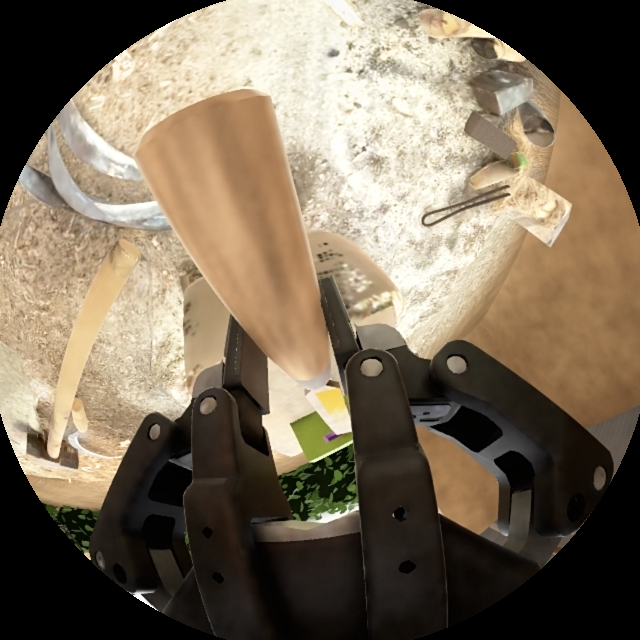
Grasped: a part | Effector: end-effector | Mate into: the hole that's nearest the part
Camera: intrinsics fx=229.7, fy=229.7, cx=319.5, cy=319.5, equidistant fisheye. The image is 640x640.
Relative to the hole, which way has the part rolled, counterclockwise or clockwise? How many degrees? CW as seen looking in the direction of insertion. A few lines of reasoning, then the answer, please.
Across its leading end, its midline runs from (336, 433) to (352, 429)
Matched to the hole, that would run from (337, 435) to (351, 427)
So it's rolled about 16° clockwise
Final answer: 16° clockwise

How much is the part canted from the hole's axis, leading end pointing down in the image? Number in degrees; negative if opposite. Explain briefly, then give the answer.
Leading end at (344, 431)
50 mm back along its center line: (340, 424)
If it were straight, that would be at (341, 425)
The difference has a component of 1.1 px up in the image
At about 0.89 px/mm, that's 1.1 / 0.89 = 1.2 mm
Its back end leans asin(1.2 / 50) = 1° that way, so its leading end points down in the image
Final answer: 1

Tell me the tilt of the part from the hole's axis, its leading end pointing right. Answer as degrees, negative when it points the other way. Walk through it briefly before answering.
Leading end at (344, 431)
50 mm back along its center line: (340, 424)
If it were straight, that would be at (341, 425)
The difference has a component of 1.0 px left
At about 0.93 px/mm, that's 1.0 / 0.93 = 1.1 mm
Its back end leans asin(1.1 / 50) = 1° that way, so its leading end points right
Final answer: 1

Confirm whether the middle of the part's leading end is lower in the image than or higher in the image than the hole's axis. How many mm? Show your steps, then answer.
Leading end at (344, 431), hole at (334, 434)
Gap along the axis ≈ 0.9 mm
Pushed straight in, it lands at (344, 431)
Its miss has a component of 2.8 px up in the image
Scale that way ≈ 0.75 px/mm
Offset = 2.8 / 0.75 = 3.7 mm
Final answer: 3.7 mm higher

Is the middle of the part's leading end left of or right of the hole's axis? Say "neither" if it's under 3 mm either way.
right

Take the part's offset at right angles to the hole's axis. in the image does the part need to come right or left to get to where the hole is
left
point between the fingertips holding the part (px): (288, 309)
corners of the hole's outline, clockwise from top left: (324, 436), (342, 427), (345, 432), (327, 442)
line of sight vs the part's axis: 10°
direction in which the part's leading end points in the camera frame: [0.18, 0.59, 0.79]
